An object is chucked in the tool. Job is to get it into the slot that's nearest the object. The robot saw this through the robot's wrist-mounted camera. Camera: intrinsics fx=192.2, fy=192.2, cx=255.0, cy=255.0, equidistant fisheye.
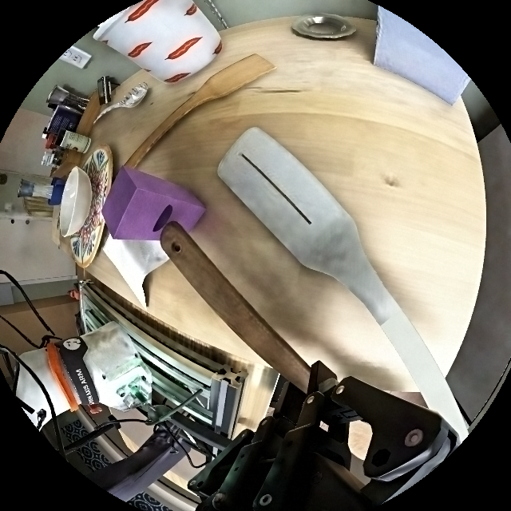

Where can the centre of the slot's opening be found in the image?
[163, 218]
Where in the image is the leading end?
[166, 229]
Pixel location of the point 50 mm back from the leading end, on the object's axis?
[200, 270]
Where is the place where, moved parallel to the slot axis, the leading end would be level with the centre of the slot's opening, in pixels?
[162, 223]
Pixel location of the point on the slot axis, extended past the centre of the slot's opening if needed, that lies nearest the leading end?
[167, 224]
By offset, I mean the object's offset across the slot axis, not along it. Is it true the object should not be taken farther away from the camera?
Yes
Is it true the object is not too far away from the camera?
No
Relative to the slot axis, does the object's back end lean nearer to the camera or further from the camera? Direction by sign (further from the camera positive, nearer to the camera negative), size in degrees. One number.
0
